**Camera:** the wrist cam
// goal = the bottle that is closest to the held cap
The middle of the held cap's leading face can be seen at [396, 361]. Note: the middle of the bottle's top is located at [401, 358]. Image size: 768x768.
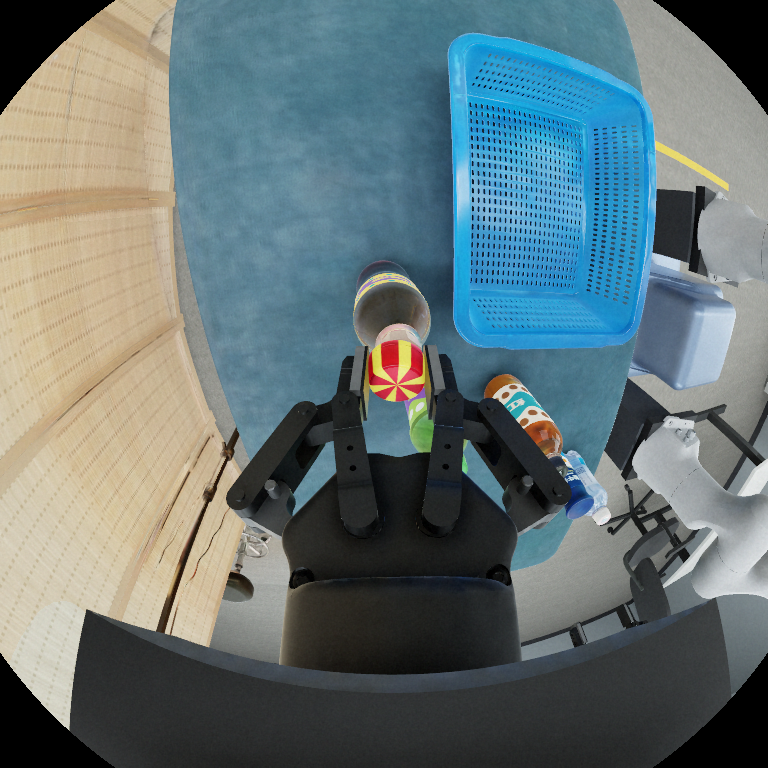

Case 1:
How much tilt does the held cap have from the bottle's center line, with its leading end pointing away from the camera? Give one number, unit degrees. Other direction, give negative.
-17
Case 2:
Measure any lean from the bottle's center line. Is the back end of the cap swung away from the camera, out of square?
Yes
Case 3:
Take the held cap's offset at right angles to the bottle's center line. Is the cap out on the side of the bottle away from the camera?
No
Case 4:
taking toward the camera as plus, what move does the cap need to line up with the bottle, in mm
-3 mm
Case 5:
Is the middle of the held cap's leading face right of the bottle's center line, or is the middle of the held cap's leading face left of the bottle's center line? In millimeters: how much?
Left, 3 mm
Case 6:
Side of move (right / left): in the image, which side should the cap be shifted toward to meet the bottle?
Right
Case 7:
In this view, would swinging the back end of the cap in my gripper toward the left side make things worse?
Yes
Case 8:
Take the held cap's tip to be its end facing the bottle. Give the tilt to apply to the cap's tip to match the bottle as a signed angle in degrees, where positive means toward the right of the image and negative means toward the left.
-7°
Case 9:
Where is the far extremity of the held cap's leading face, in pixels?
[402, 380]
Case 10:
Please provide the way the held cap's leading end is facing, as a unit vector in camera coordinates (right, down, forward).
[0.01, -0.73, 0.69]
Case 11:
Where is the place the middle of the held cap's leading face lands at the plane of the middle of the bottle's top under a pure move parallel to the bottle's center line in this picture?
[395, 355]
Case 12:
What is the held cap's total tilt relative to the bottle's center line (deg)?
18 deg
